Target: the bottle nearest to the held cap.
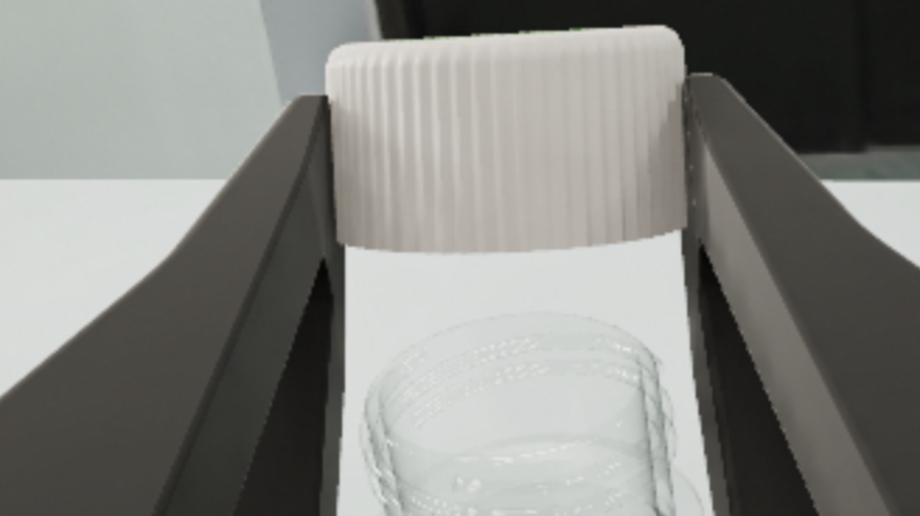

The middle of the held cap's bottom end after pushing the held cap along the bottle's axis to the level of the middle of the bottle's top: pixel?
(534, 379)

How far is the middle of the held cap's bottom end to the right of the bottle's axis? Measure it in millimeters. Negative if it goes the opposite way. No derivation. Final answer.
2.4

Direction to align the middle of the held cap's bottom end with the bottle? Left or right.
left

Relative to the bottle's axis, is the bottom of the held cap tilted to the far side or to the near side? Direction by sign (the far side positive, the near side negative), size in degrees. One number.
-17

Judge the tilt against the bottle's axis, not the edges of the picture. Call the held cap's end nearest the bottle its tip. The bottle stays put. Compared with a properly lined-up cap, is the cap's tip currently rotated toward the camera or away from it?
The tip is rotated 17° toward the camera.

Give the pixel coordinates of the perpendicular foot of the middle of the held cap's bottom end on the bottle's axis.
(483, 230)

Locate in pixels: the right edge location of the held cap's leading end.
(690, 218)

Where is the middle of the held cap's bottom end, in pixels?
(510, 227)

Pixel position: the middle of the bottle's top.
(508, 381)

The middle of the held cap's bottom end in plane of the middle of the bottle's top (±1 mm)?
no

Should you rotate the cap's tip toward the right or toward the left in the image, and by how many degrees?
Toward the right, 7°

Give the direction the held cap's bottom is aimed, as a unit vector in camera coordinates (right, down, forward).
[0.06, 0.99, 0.12]

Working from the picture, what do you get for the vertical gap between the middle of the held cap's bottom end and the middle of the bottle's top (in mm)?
15.6 mm

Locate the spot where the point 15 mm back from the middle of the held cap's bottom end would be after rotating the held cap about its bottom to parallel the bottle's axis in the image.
(485, 69)

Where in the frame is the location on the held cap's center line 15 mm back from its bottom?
(502, 58)

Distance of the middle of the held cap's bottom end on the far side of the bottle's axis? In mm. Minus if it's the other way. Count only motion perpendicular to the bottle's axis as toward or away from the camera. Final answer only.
-0.4
